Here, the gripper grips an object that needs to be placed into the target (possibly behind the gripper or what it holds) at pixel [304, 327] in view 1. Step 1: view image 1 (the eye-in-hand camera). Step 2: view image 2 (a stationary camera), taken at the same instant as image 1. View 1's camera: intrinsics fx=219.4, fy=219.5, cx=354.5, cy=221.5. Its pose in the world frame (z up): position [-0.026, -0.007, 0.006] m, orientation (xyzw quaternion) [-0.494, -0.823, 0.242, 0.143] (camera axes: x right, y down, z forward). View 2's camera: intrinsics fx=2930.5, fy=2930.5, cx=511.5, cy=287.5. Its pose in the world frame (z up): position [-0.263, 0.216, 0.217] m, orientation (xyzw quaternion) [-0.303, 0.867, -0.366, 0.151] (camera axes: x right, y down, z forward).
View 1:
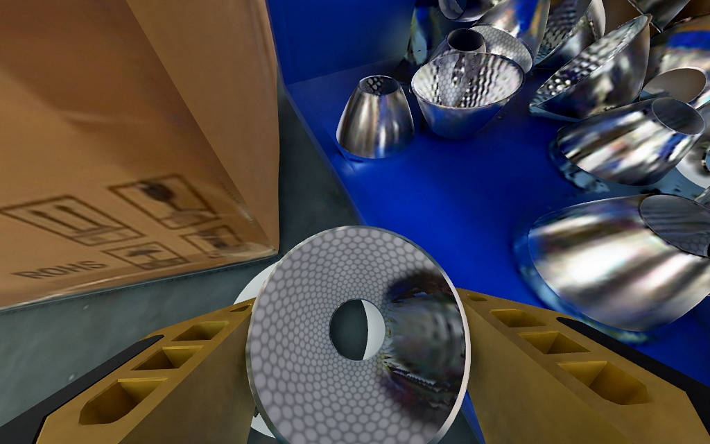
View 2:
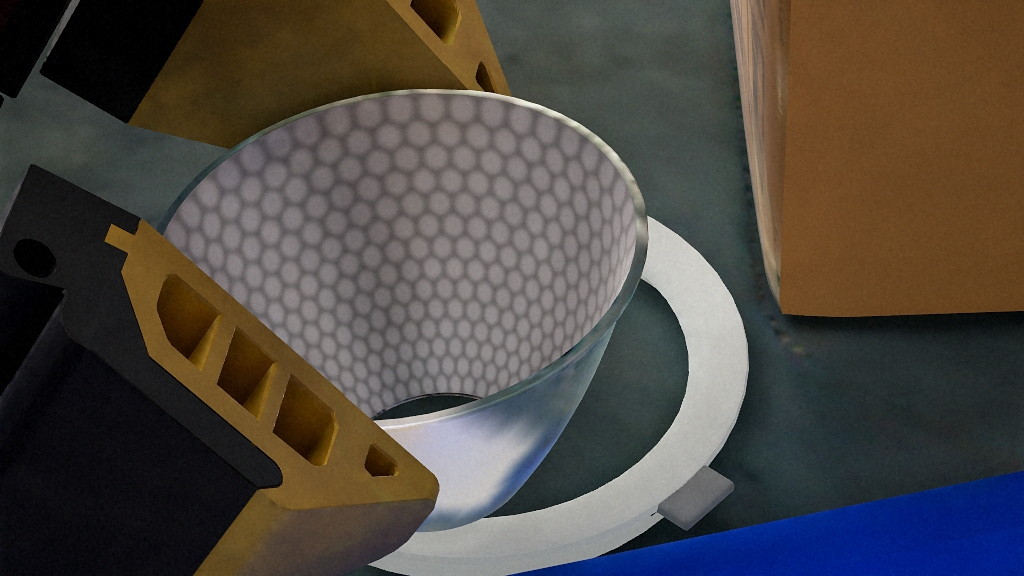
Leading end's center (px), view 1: (357, 328)
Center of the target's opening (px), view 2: (478, 354)
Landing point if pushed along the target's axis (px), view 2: (436, 480)

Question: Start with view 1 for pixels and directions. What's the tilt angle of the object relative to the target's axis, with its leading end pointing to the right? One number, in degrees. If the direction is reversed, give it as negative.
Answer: 0
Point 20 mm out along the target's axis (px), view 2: (472, 267)
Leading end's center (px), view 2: (434, 459)
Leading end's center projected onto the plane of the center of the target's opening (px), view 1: (357, 329)

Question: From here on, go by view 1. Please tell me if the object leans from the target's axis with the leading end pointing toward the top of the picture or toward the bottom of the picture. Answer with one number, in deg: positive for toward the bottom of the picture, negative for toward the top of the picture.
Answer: -5
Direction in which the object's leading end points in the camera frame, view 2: [0.12, 0.73, 0.67]
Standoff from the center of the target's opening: 5 mm

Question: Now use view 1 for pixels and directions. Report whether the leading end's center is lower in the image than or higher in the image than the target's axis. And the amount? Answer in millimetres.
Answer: Lower, 1 mm
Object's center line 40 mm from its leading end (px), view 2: (398, 273)

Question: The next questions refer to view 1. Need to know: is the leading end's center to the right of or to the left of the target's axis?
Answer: Right
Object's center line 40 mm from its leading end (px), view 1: (357, 323)

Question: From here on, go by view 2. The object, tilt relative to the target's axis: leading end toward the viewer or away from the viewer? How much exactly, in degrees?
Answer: Toward, 1 deg
